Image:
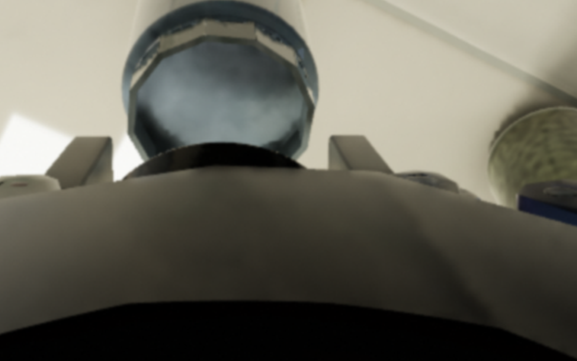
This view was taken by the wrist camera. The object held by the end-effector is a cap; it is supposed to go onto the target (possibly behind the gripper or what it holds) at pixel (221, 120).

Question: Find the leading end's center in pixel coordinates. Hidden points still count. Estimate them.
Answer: (221, 248)
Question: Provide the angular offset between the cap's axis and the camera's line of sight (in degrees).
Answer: 40
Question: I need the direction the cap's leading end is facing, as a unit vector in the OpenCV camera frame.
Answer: [-0.04, -0.48, 0.88]
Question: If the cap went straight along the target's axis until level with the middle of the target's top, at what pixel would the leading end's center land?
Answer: (220, 150)
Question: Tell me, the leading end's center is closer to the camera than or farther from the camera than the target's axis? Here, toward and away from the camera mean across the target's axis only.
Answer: Farther
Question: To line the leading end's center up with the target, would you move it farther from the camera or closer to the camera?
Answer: Closer
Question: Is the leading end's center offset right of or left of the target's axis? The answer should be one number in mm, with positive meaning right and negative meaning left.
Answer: -0.2
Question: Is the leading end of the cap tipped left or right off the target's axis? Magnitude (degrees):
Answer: 1° right
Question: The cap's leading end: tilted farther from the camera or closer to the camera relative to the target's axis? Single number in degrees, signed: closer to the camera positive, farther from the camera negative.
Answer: 1
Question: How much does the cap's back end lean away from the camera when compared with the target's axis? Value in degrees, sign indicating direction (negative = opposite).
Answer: 1
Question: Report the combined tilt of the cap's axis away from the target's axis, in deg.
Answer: 1
